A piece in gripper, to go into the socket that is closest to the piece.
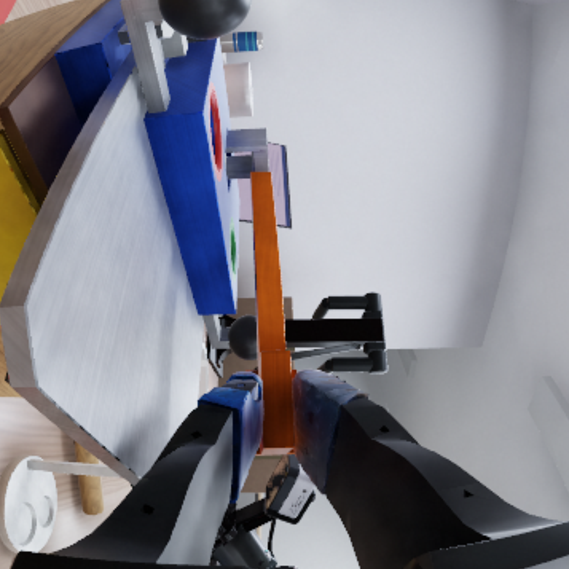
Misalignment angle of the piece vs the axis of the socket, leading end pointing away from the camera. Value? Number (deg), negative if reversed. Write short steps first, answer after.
If it were straight, the piece would be seen about 36° from end-on
It's seen about 48° from end-on
Its rear end leans 48 - 36 = 12° away from the camera, so its leading end points toward the camera
=> -12
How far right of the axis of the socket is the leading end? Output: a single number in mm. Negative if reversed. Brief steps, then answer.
Leading end at [260, 175], socket at [237, 163]
Gap along the axis ≈ 5.2 mm
Pushed straight in, it lands at [260, 167]
Its miss has a component of 22.5 px right
Scale that way ≈ 2.53 px/mm
Offset = 22.5 / 2.53 = 8.9 mm
=> 8.9
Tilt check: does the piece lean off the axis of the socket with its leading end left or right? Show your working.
Leading end at [260, 175]
50 mm back along its center line: [267, 288]
If it were straight, that would be at [262, 270]
The difference has a component of 6.5 px right
At about 3.11 px/mm, that's 6.5 / 3.11 = 2.1 mm
Its rear end leans asin(2.1 / 50) = 2° that way, so its leading end points left
=> left
